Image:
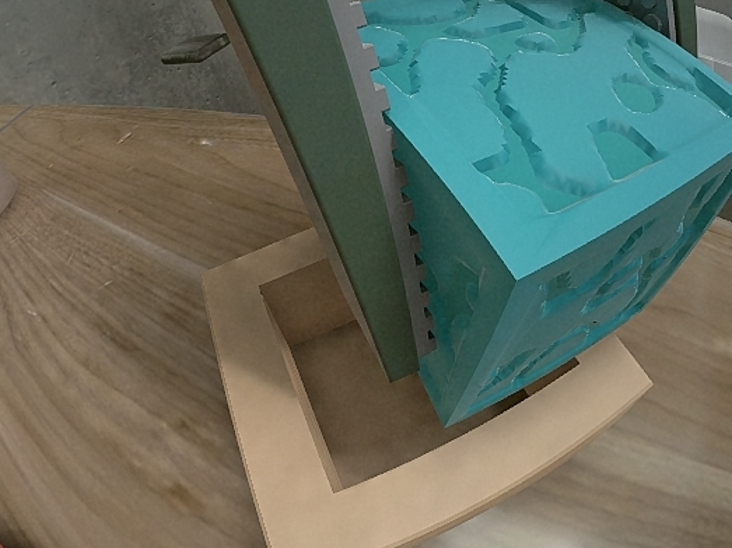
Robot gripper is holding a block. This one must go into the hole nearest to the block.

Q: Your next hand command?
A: Swing the block's back end 4° to the left and 7° away from the viewer, pivoting on its leading end. Twist it 2° anticlockwise, as seen from its back end. Shift the block 17.7 mm to the left and 12.2 mm toward the viewer. Then slide it straight in.
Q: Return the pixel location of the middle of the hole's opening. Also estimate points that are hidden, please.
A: [407, 324]
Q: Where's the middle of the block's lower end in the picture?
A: [495, 266]
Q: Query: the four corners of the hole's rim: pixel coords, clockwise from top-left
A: [258, 285], [447, 206], [580, 363], [333, 493]
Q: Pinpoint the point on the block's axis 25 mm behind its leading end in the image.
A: [518, 182]
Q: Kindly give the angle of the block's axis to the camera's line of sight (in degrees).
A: 35
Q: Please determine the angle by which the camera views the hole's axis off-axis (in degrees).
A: 32
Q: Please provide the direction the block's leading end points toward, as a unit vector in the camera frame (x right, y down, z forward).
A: [0.24, 0.58, 0.78]
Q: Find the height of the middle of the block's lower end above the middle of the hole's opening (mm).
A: 5.7
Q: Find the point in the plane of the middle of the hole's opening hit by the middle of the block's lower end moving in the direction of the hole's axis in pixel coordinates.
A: [492, 283]
